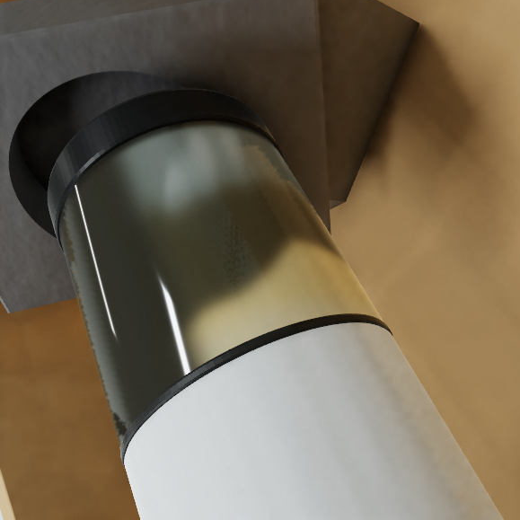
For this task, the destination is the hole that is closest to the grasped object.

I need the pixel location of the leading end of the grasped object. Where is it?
[166, 180]
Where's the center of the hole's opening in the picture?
[128, 174]
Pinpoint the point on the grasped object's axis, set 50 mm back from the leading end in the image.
[234, 333]
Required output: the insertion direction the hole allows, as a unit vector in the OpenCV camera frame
[-0.23, -0.62, 0.75]
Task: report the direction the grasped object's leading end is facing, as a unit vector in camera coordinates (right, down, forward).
[-0.42, -0.73, 0.54]
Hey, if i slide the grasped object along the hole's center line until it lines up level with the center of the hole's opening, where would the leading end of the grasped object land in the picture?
[163, 159]
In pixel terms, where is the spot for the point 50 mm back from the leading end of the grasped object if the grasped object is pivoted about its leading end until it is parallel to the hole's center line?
[184, 315]
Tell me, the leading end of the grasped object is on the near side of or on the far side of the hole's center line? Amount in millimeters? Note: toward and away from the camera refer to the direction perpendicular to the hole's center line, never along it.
Near side, 4.3 mm
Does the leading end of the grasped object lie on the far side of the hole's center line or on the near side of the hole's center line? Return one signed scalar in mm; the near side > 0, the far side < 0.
4.3
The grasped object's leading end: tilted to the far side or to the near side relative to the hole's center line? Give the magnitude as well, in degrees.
Near side, 12°
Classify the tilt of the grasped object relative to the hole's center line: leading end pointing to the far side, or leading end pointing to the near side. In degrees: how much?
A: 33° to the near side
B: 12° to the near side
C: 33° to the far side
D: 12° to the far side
B
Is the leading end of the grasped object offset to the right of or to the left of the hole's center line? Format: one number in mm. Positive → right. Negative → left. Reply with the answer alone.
10.2
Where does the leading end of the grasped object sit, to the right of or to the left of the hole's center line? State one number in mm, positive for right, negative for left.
10.2
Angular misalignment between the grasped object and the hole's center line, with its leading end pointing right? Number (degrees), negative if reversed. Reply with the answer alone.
-13
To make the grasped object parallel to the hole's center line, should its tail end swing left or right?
Left
